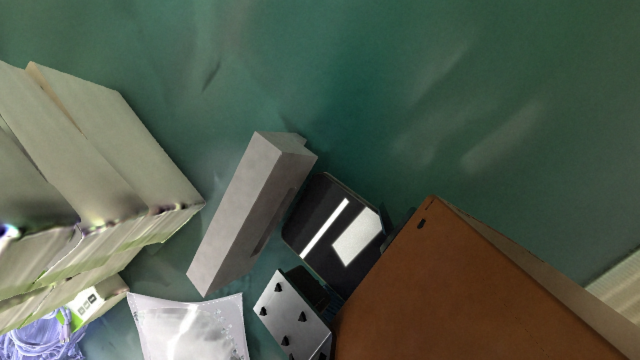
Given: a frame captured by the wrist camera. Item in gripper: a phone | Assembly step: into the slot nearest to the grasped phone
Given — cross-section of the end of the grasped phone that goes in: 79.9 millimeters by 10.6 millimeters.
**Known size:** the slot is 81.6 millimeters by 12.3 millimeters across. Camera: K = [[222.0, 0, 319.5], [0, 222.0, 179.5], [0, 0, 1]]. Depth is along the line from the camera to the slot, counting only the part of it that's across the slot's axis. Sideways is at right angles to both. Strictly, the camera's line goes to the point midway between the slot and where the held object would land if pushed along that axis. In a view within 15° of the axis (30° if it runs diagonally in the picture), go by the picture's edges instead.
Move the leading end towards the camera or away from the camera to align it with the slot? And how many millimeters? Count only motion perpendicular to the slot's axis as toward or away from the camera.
Unclear from this view: somewhere between 14.0 mm towards and 3.0 mm towards. I'd look again from closer, or from another side.

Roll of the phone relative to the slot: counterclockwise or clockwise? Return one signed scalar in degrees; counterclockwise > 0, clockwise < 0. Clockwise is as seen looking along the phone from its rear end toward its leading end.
-1

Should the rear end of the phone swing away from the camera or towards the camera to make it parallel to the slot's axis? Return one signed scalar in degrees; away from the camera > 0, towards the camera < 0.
3

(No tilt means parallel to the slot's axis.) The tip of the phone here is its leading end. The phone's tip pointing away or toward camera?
away

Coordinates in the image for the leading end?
[298, 202]

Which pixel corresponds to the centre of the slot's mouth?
[272, 223]

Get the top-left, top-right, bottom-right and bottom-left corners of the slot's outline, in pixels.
[289, 188], [297, 187], [258, 253], [249, 258]

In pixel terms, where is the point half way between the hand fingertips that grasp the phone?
[362, 255]

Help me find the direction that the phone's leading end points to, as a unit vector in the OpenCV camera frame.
[-0.73, -0.56, 0.40]

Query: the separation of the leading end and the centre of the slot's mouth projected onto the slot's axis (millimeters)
2.9 mm

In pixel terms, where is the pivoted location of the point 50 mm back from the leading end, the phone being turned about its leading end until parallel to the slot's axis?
[338, 237]

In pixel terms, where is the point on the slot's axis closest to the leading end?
[274, 225]
